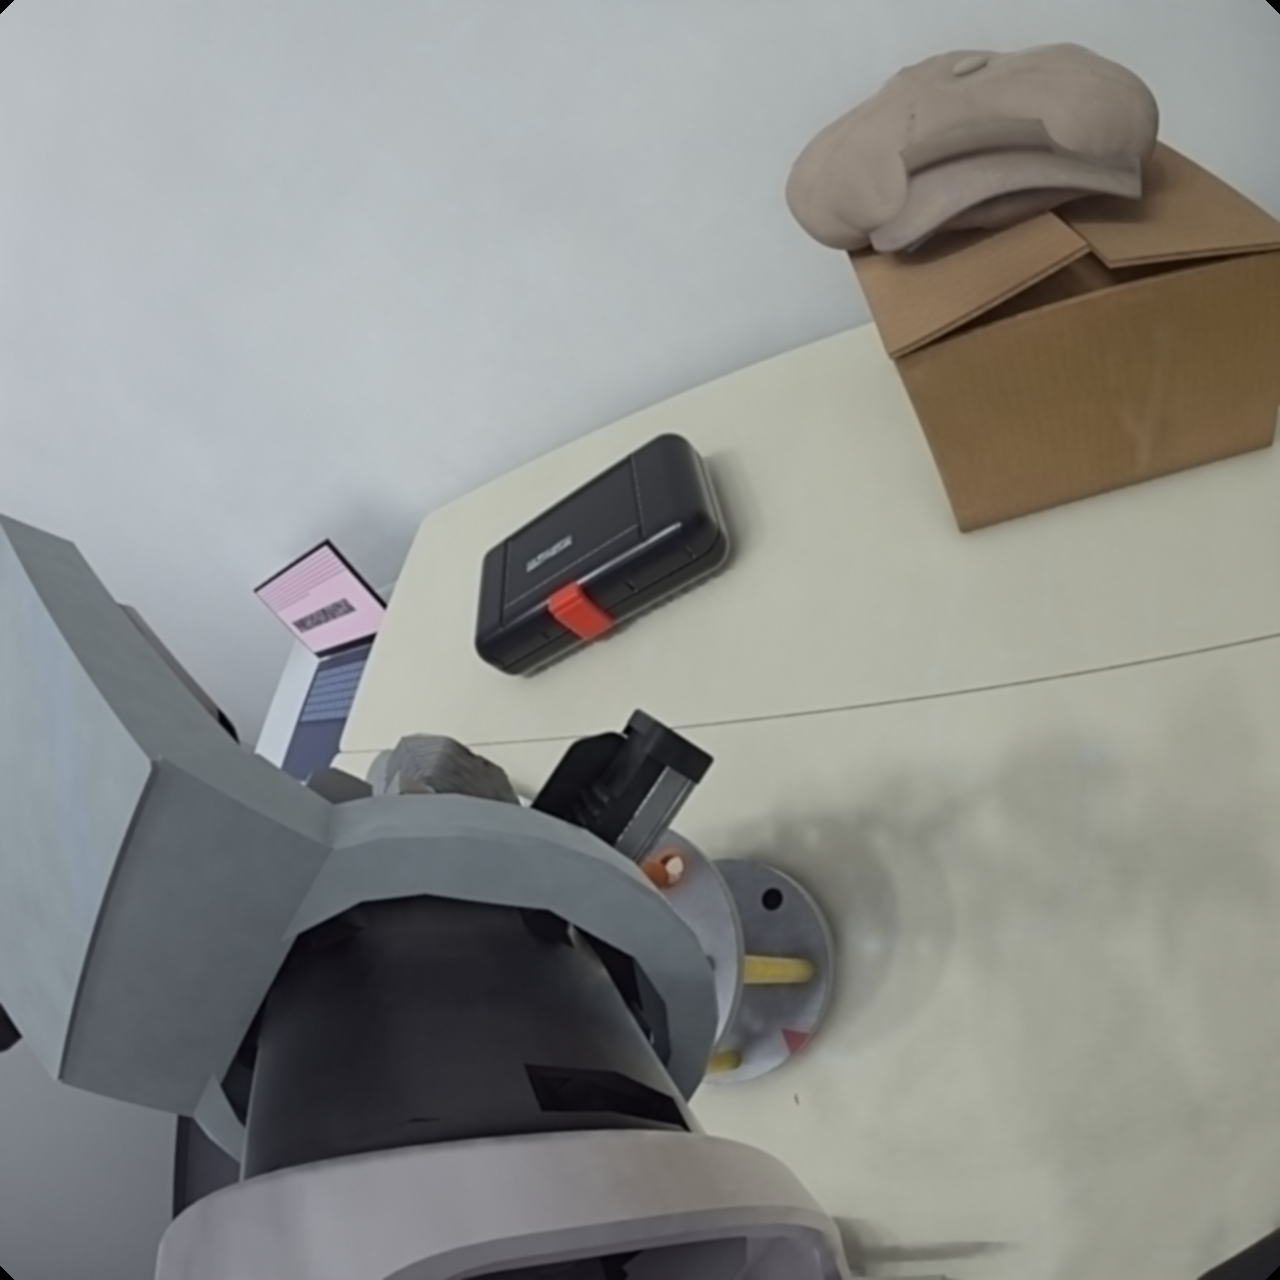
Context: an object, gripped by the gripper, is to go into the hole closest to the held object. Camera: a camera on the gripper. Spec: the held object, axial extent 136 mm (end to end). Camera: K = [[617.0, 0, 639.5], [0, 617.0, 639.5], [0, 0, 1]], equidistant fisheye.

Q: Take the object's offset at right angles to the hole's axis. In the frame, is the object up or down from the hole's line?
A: It's down from the line in the frame.
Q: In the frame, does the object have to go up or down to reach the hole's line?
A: It has to go up in the frame.
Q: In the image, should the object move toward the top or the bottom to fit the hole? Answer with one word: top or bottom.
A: top
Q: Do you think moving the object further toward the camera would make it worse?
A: No
